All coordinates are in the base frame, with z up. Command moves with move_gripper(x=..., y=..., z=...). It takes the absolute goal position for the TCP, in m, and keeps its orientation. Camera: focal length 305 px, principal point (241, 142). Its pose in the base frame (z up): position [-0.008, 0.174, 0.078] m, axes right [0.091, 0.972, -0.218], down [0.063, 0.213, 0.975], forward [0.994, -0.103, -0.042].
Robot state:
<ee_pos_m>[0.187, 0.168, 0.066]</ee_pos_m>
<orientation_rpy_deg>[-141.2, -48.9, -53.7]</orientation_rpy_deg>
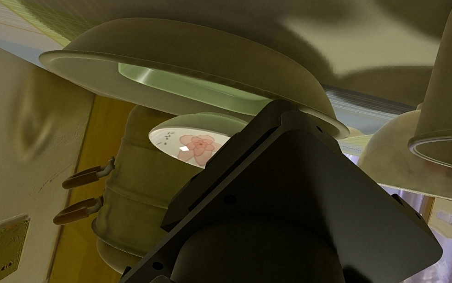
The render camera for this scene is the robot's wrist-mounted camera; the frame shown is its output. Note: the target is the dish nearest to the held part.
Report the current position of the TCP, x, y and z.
[0.187, 0.168, 0.066]
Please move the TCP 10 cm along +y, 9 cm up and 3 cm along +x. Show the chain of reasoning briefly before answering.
Now at [0.187, 0.168, 0.066]
Move by [0.030, 0.100, 0.090]
x: 0.187 + 0.030 = 0.217
y: 0.168 + 0.100 = 0.268
z: 0.066 + 0.090 = 0.156
Answer: move_gripper(x=0.217, y=0.268, z=0.156)
